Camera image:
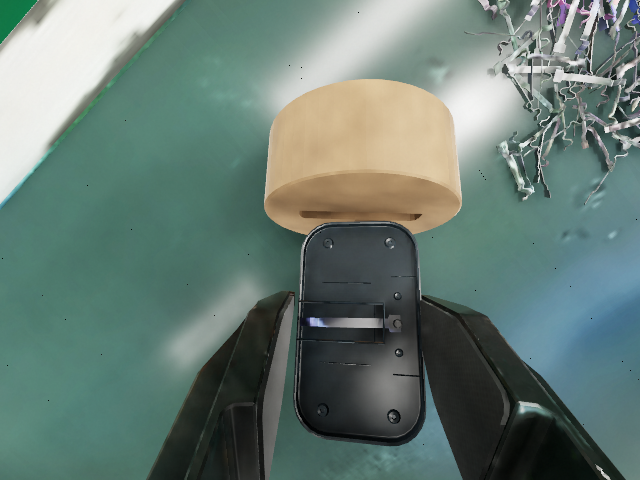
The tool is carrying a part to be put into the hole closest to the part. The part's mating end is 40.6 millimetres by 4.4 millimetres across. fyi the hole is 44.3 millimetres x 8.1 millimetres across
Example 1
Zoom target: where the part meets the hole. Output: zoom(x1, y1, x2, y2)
zoom(230, 150, 560, 480)
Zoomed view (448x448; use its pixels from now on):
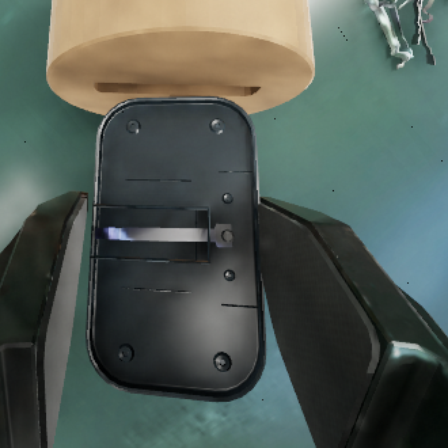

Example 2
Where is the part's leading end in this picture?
(174, 99)

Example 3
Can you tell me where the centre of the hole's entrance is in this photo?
(175, 89)

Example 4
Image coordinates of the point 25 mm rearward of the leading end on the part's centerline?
(173, 193)

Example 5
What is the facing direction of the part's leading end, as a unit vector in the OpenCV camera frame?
[0.04, -0.96, 0.26]

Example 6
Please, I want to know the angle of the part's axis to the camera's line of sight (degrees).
72 deg

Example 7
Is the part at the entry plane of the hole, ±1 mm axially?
No

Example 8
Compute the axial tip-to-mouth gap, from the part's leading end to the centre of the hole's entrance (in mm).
3 mm

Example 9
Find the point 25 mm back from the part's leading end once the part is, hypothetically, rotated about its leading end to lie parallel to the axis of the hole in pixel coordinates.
(174, 194)

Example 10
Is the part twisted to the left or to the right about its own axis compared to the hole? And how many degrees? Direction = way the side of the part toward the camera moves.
Left, 10 deg

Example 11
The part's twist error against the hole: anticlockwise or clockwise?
The twist error is anticlockwise.

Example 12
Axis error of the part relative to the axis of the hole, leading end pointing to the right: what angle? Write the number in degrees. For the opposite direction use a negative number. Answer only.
1

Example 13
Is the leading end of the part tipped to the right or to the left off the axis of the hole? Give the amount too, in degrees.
Right, 1 deg

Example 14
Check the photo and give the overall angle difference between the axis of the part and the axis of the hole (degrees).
1 deg
